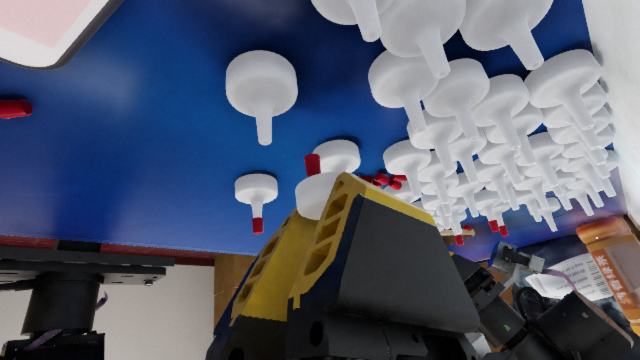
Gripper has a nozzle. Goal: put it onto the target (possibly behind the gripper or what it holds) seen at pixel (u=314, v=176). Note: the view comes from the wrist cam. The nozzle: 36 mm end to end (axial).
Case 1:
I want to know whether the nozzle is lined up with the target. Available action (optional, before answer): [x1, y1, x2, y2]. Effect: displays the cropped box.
[280, 130, 390, 240]
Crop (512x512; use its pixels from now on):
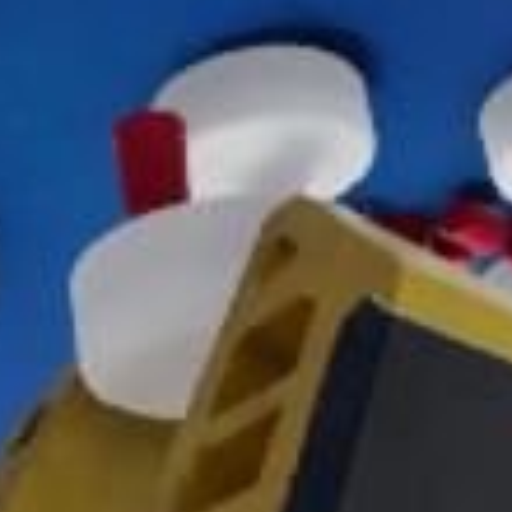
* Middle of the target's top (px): (159, 214)
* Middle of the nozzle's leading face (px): (224, 266)
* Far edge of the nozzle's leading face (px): (230, 324)
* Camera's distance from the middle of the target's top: 15.4 cm
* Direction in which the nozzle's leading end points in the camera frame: [-0.12, -0.89, 0.44]
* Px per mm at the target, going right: 9.4
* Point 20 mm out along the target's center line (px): (182, 390)
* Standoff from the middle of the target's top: 7 mm
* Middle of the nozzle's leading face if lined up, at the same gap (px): (167, 274)
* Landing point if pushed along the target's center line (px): (215, 205)
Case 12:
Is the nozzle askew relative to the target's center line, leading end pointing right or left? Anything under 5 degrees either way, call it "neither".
neither
